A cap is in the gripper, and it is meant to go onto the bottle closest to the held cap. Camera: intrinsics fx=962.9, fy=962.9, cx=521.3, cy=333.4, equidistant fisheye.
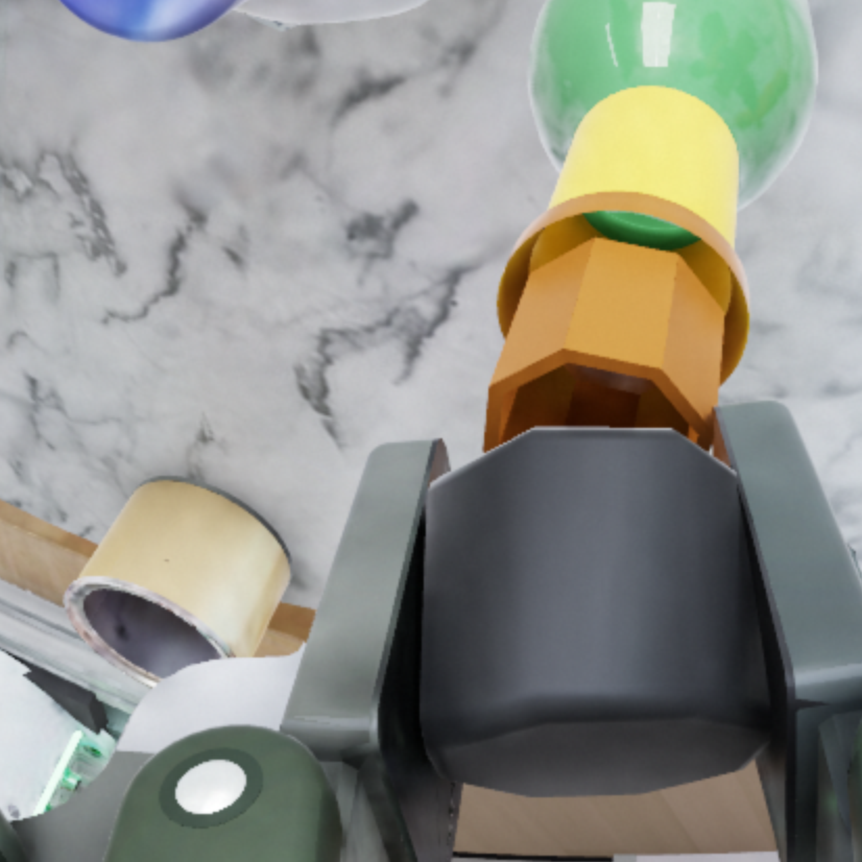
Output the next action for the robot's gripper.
Tilt the cap's back end 14 deg to the left and 11 deg toward the viewer, pivoting on its leading end. Move the cap 3.1 mm away from the viewer. Then slide it straight on.
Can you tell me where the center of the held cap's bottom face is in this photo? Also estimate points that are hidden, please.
(586, 505)
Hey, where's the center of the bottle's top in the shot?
(594, 443)
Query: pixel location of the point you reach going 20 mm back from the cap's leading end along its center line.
(600, 744)
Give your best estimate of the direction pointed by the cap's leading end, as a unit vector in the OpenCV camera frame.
[-0.02, -0.77, 0.64]
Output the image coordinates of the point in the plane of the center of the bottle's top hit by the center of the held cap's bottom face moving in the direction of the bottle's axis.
(605, 420)
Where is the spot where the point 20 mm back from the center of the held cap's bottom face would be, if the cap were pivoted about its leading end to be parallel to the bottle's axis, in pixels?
(537, 717)
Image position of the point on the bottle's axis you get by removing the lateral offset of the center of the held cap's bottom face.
(575, 527)
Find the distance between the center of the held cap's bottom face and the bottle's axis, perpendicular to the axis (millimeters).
3.1 mm
